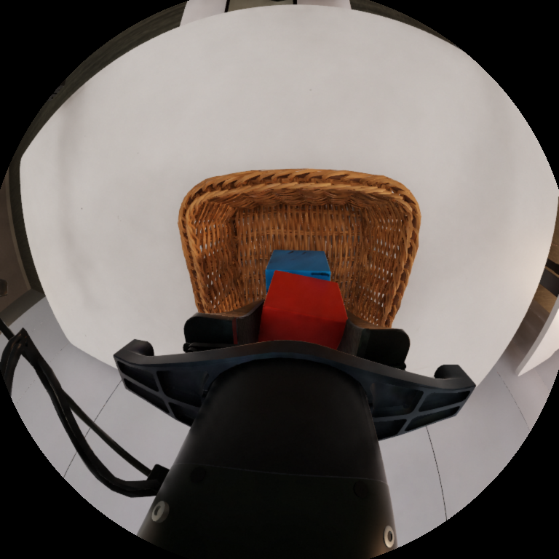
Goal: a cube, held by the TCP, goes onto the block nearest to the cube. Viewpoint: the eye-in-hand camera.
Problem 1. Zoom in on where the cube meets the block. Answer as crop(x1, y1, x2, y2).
crop(230, 230, 370, 370)
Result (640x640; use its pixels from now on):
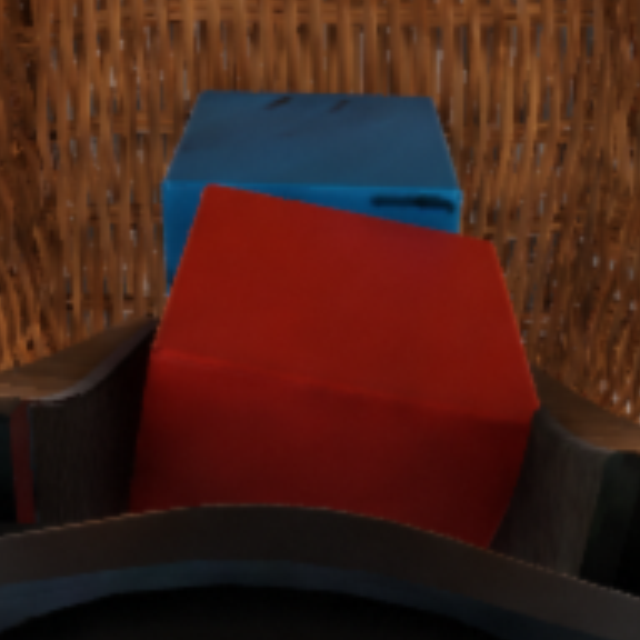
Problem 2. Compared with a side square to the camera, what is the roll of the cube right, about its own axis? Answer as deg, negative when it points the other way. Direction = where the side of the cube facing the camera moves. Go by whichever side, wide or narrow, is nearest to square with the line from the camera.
10
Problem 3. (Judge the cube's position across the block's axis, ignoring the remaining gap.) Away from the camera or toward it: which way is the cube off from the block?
away
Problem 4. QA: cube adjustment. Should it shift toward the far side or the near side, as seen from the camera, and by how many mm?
Near side, 2.4 mm
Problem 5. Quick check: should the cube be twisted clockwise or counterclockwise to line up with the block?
counterclockwise
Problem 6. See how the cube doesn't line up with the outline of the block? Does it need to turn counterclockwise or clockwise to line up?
counterclockwise
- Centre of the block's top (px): (307, 317)
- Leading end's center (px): (320, 333)
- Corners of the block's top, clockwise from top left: (158, 181), (464, 190), (435, 432), (172, 422)
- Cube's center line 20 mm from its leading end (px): (317, 403)
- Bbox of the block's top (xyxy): [158, 181, 464, 432]
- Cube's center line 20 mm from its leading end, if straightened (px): (318, 402)
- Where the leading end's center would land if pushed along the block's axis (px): (320, 329)
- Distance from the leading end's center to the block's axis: 3.4 mm
